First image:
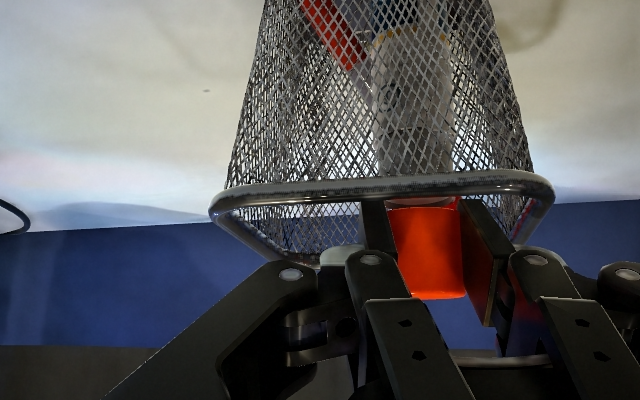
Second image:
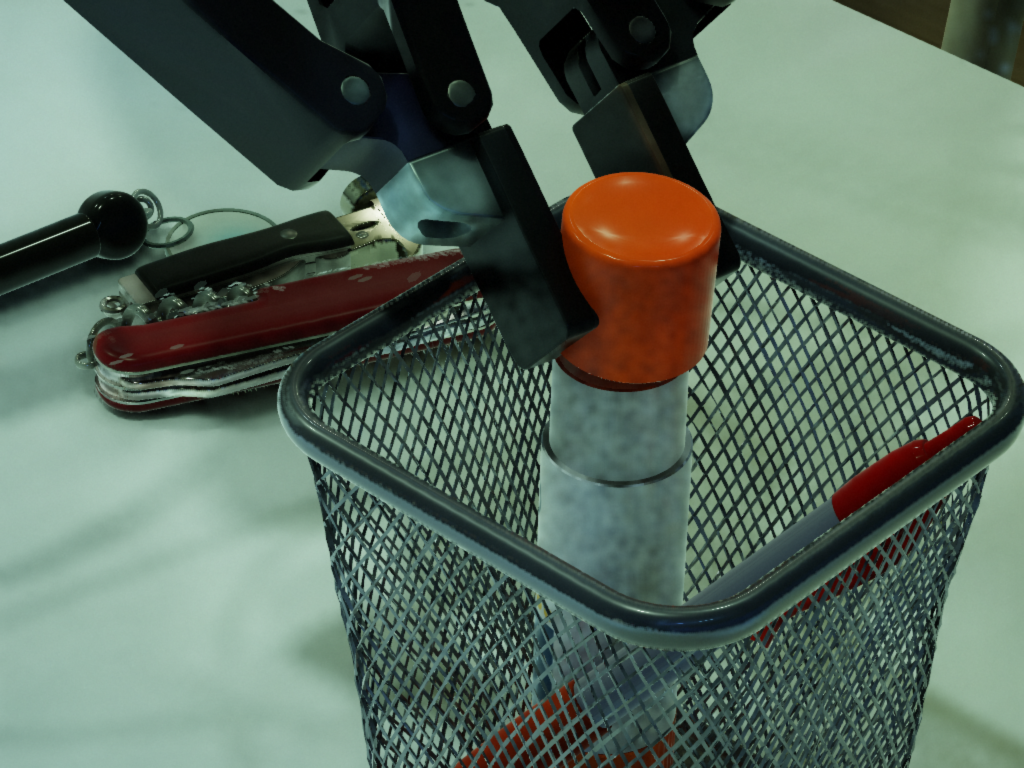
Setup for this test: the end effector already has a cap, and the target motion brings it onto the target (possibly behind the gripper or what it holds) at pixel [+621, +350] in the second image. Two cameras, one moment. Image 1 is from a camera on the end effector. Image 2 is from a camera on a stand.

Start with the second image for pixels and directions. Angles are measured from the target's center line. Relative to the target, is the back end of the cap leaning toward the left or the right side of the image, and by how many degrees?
Toward the right side, 3 degrees
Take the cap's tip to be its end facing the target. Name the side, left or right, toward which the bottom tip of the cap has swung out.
left
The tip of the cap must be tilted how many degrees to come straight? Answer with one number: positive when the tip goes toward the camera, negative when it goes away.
+3°
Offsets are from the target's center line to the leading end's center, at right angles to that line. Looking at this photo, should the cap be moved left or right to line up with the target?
It should be moved left.
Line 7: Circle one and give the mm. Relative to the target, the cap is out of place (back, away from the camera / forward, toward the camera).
Forward, toward the camera, 1.2 mm
